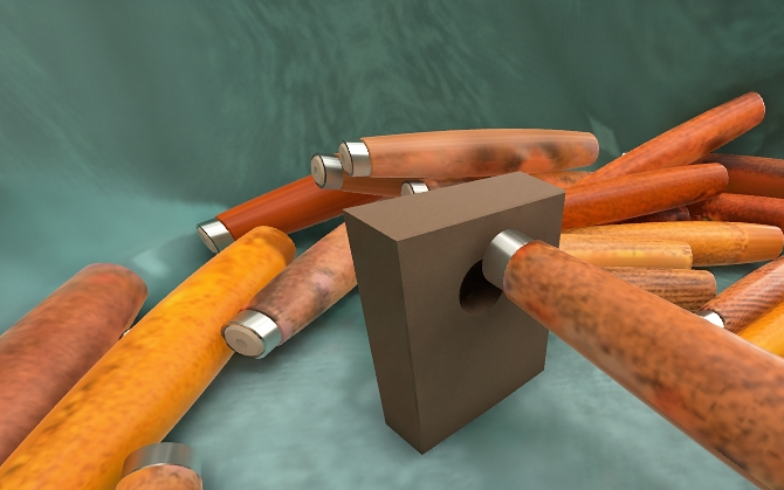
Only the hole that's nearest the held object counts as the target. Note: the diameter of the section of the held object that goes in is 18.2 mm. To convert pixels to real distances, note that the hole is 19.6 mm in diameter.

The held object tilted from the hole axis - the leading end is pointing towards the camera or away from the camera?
towards

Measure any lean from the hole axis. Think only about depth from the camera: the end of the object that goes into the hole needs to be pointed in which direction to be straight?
Away from the camera

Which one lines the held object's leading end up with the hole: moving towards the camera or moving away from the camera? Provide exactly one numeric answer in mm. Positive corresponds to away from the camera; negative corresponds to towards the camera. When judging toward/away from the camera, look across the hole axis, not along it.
+2.5

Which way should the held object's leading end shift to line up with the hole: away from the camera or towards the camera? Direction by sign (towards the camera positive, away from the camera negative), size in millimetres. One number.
-2.5

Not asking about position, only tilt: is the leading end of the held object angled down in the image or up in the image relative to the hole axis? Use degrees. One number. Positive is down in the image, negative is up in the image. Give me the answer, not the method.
-3

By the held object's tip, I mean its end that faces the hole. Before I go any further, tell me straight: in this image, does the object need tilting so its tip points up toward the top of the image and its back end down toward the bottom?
No

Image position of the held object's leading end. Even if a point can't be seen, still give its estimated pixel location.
(499, 254)

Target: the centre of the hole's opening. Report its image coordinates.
(483, 287)

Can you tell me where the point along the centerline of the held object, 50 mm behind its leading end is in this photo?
(633, 337)

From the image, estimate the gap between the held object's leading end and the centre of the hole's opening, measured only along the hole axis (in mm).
1.8 mm

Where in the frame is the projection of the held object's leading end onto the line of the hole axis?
(487, 289)

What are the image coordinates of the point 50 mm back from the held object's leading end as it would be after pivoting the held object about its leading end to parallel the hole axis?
(636, 326)

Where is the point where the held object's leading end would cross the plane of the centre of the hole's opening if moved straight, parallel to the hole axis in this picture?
(495, 252)
